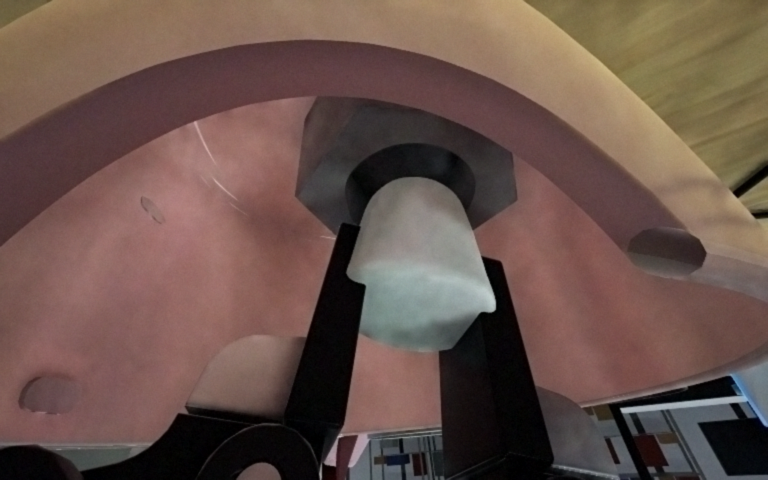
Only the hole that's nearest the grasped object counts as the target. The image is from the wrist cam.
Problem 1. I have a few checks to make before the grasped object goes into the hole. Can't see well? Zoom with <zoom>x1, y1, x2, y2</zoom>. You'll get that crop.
<zoom>270, 40, 640, 410</zoom>
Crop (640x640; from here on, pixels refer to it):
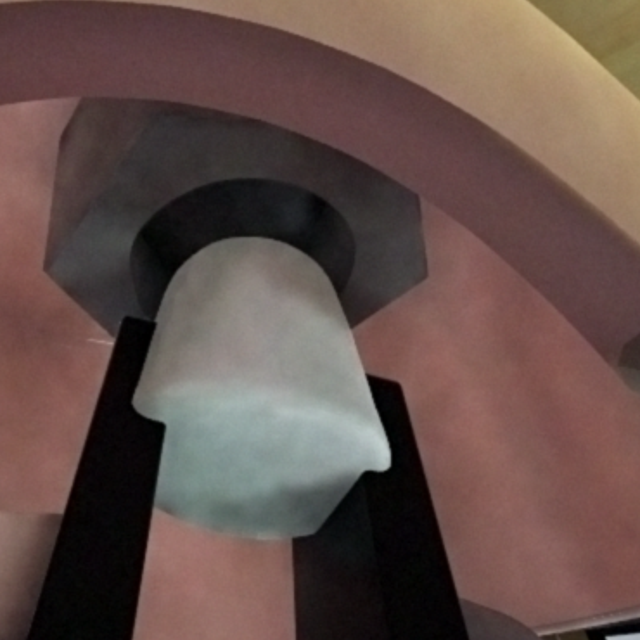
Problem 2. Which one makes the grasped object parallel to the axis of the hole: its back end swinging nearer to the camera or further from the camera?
further
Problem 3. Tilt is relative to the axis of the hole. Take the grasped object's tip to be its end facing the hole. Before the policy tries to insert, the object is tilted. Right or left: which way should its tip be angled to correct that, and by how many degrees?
Left, 6 degrees
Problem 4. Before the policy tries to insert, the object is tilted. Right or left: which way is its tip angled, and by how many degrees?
Right, 6 degrees
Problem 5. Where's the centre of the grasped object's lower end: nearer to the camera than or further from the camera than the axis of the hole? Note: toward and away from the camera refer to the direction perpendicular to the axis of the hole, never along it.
further
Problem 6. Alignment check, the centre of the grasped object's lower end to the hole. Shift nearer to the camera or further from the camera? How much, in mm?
nearer, 3 mm
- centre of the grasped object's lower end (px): (250, 316)
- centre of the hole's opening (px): (245, 276)
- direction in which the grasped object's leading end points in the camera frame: [0.08, -0.65, 0.76]
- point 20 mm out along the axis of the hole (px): (264, 391)
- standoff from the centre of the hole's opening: 5 mm
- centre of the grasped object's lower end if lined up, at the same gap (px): (249, 304)
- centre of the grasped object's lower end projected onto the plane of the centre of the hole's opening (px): (245, 289)
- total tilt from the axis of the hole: 17°
